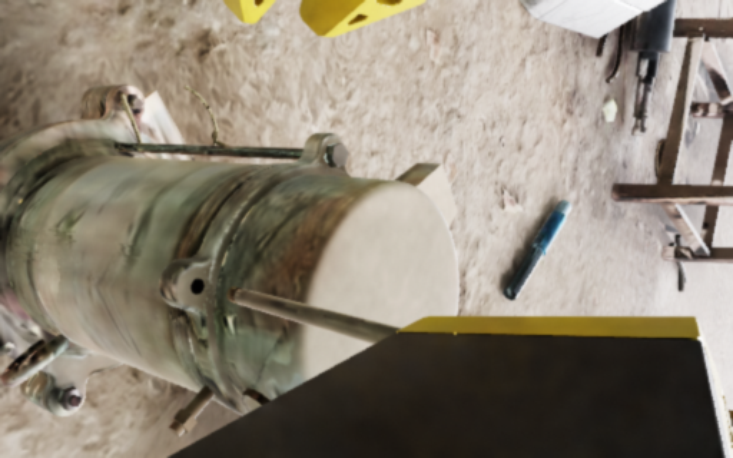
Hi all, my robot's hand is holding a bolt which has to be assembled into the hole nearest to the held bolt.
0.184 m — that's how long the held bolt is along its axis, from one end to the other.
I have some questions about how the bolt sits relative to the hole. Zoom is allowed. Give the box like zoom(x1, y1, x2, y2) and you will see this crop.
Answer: zoom(160, 210, 310, 360)
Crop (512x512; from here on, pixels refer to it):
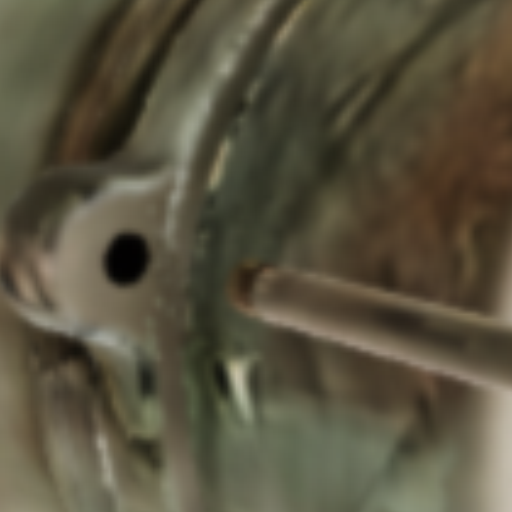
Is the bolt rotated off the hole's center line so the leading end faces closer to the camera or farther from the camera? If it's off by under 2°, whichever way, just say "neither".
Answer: Farther
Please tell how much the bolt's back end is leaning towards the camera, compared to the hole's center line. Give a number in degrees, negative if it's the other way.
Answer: 18.8
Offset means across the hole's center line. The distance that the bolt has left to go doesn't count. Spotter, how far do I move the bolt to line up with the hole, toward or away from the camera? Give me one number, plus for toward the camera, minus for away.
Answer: -2 mm
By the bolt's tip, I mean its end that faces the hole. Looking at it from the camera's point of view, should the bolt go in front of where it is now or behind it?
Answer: behind
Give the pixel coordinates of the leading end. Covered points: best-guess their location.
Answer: (248, 285)
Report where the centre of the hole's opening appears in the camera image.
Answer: (126, 259)
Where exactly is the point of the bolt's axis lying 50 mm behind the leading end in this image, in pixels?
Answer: (474, 348)
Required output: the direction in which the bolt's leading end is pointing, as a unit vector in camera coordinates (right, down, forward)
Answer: [-0.53, -0.02, 0.85]
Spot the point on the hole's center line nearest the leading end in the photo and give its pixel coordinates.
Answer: (260, 290)
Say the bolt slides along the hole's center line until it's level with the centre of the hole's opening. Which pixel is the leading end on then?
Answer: (114, 254)
